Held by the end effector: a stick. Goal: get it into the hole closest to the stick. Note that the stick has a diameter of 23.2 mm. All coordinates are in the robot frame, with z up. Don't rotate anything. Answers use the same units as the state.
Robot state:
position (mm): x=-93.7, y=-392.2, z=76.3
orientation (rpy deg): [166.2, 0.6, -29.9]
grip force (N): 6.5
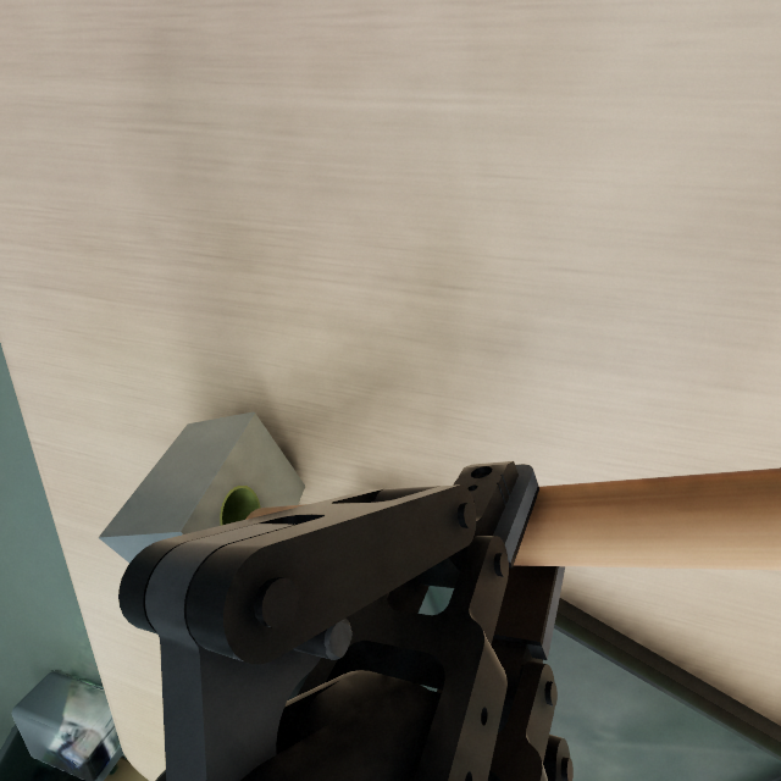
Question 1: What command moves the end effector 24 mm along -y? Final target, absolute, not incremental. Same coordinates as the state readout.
x=-93.7, y=-416.2, z=76.3
